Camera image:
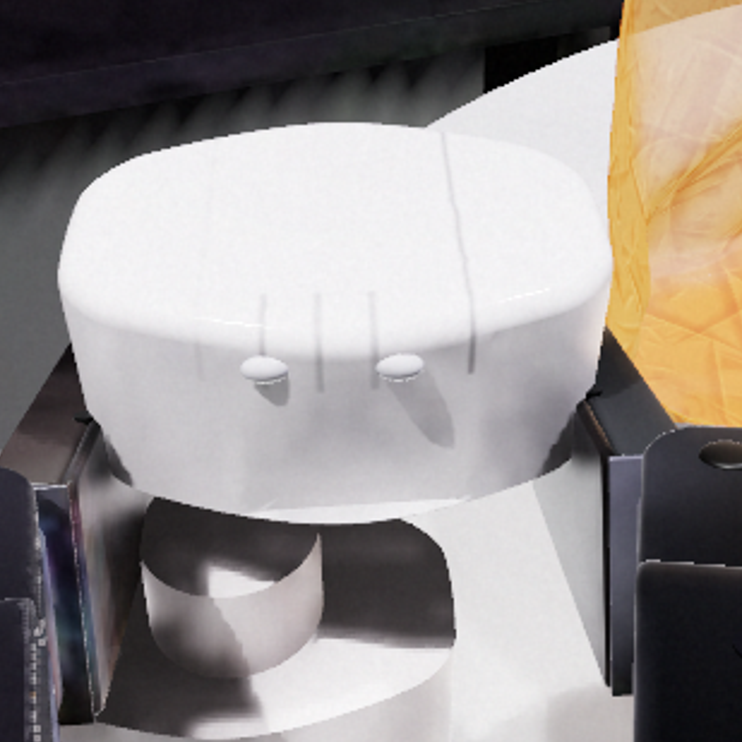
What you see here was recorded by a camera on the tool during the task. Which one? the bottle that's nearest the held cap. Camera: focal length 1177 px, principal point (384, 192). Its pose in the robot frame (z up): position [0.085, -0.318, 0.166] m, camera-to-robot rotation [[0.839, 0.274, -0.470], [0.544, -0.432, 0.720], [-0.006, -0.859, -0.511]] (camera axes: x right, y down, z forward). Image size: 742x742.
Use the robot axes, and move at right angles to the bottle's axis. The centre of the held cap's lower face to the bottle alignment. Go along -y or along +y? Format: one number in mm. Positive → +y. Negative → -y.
-8.4
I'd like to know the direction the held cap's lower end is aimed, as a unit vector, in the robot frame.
[-0.05, 0.07, -1.00]
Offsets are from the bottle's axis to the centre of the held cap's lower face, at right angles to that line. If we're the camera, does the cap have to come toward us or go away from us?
toward us
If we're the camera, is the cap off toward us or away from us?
away from us
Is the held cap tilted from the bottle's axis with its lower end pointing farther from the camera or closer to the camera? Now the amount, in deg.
farther, 5°
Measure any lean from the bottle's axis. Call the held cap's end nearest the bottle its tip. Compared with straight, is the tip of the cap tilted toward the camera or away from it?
The tip is tilted 5° away from the camera.
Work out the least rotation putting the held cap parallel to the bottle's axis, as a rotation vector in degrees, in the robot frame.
[-4, -3, 0]
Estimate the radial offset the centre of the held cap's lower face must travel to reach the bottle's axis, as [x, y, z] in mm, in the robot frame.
[-8.4, -8.4, 0.0]
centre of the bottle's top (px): (228, 524)
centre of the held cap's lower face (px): (342, 393)
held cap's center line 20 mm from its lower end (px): (337, 225)
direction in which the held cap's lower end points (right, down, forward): [0.00, 0.81, 0.58]
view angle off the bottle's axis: 44°
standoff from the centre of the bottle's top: 14.7 mm
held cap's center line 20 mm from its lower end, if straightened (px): (336, 214)
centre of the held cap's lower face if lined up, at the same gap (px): (217, 411)
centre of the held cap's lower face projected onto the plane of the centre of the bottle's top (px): (345, 505)
